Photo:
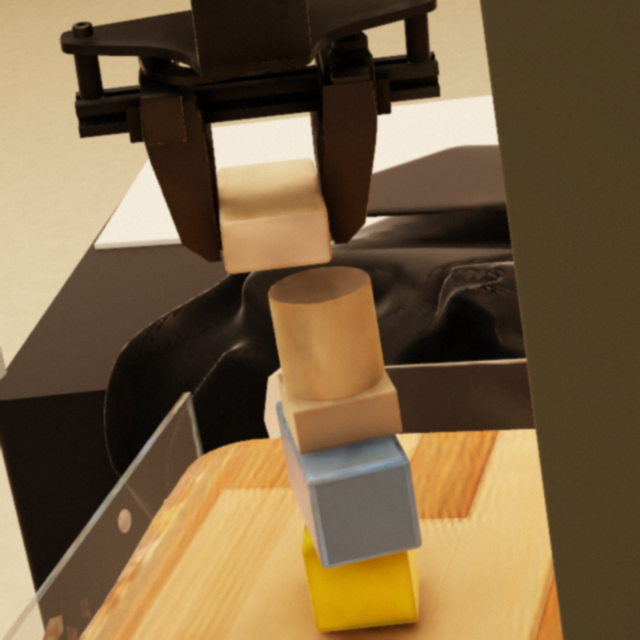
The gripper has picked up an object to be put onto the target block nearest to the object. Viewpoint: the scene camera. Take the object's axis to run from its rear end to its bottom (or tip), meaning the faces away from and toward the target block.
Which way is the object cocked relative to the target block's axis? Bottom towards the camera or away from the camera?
towards

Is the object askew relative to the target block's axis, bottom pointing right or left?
left

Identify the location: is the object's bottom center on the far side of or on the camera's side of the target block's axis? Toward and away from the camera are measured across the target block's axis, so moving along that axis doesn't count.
far side

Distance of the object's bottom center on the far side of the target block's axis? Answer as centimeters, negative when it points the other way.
0.98
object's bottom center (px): (274, 239)
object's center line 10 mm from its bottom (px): (270, 205)
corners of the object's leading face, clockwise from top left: (222, 217), (318, 206), (332, 263), (226, 276)
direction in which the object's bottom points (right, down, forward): [0.10, 0.95, 0.31]
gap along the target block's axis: 1.21 cm
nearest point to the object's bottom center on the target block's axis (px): (312, 244)
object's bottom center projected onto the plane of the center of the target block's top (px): (281, 279)
